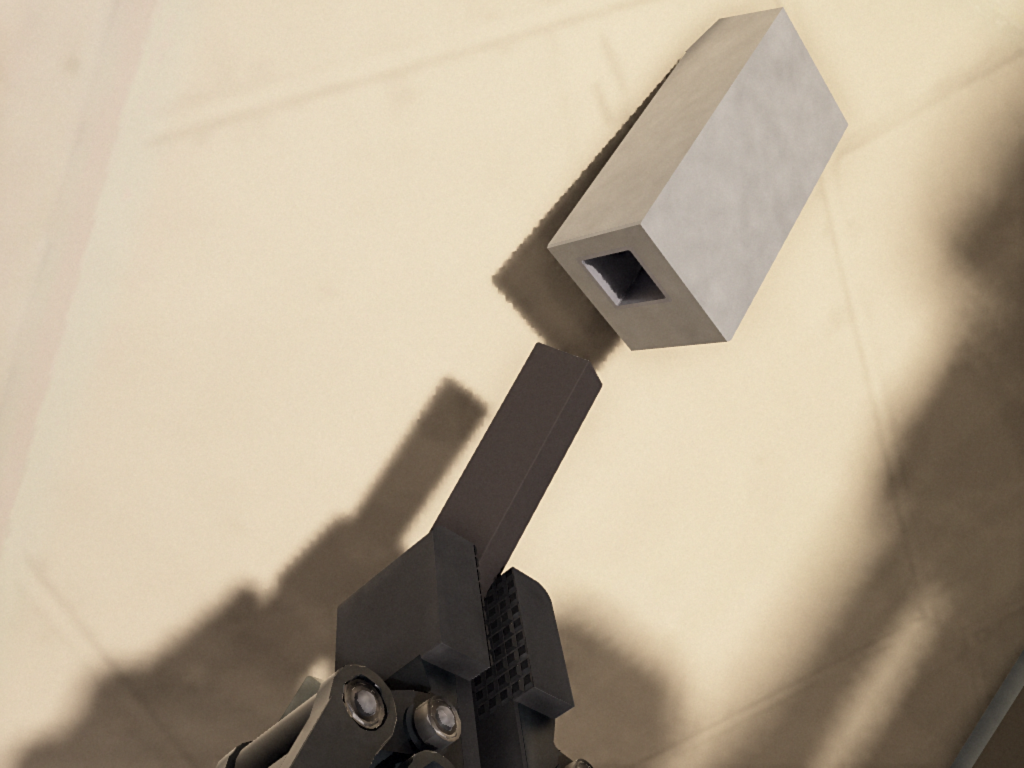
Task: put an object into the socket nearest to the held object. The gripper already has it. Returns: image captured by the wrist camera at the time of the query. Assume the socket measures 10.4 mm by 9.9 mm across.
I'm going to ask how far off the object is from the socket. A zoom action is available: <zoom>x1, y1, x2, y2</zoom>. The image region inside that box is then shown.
<zoom>310, 170, 740, 600</zoom>
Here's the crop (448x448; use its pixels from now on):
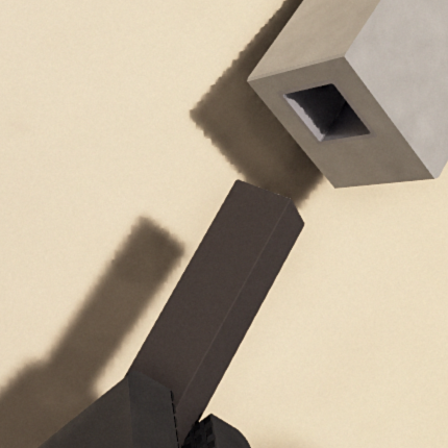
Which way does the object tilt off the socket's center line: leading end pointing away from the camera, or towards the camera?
Towards
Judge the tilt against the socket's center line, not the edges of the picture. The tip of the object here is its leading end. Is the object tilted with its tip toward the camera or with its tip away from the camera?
It's tilted 11° with its tip toward the camera.
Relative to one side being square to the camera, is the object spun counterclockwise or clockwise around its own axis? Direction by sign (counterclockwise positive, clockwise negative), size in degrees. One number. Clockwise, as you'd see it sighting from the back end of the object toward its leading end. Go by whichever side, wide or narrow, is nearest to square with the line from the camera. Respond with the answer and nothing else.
28
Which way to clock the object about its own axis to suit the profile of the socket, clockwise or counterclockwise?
Counterclockwise
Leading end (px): (271, 200)
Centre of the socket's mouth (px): (326, 113)
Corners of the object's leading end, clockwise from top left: (236, 177), (291, 197), (306, 223), (253, 203)
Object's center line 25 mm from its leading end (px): (180, 362)
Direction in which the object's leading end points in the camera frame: [0.49, -0.84, 0.24]
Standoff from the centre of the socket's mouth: 16.8 mm
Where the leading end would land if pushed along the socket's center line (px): (327, 113)
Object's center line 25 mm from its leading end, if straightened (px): (175, 350)
